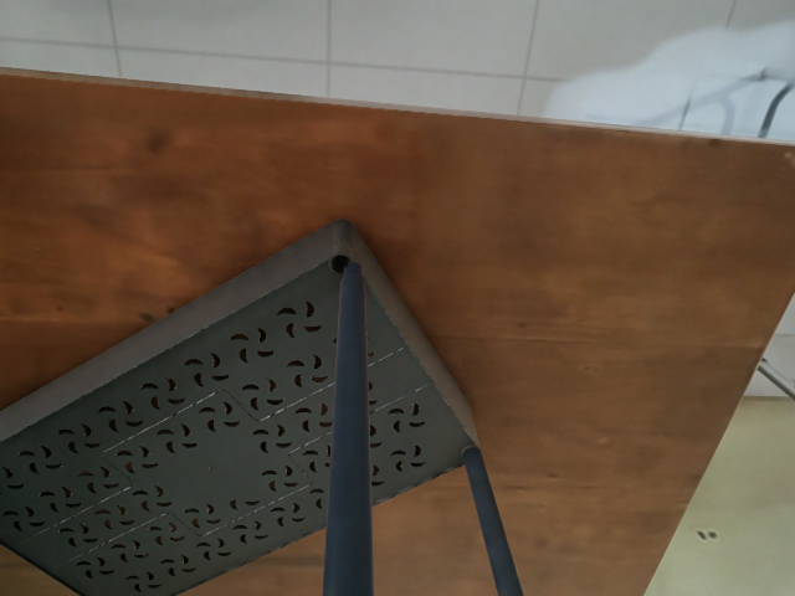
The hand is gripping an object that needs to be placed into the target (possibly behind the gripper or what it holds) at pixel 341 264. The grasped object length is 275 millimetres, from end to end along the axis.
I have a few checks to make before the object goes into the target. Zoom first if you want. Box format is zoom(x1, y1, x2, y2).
zoom(290, 220, 420, 350)
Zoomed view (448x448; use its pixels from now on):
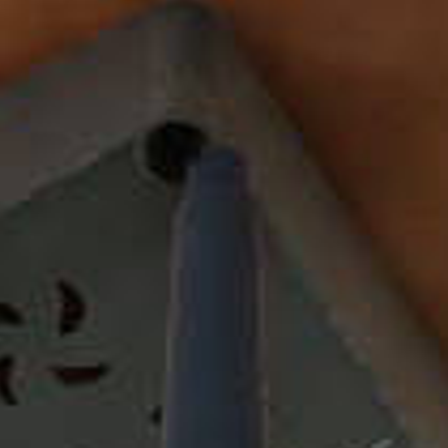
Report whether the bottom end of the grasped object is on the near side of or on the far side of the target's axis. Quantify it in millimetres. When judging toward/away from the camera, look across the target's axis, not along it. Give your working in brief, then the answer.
Leading end at (219,175), target at (177,152)
Gap along the axis ≈ 1.0 mm
Pushed straight in, it lands at (219,172)
Its miss has a component of 20.5 px to the far side
Scale that way ≈ 4.71 px/mm
Offset = 20.5 / 4.71 = 4.4 mm
Final answer: Far side, 4.4 mm
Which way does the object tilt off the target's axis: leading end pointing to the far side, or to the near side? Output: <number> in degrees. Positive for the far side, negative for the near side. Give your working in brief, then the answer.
If it were straight, the object would be seen about 26° from end-on
It's seen about 27° from end-on
Its rear end leans 27 - 26 = 1° to the far side, so its leading end points to the near side
Final answer: -1
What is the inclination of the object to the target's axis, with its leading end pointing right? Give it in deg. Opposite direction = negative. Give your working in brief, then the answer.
Leading end at (219,175)
50 mm back along its center line: (217,310)
If it were straight, that would be at (221,304)
The difference has a component of 4.5 px left
At about 5.95 px/mm, that's 4.5 / 5.95 = 0.8 mm
Its rear end leans asin(0.8 / 50) = 1° that way, so its leading end points right
Final answer: 1
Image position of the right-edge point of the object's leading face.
(252,175)
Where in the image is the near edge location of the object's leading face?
(219,145)
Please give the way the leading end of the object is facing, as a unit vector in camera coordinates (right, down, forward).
[-0.07, -0.50, 0.86]
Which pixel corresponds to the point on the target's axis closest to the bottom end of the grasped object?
(177,154)
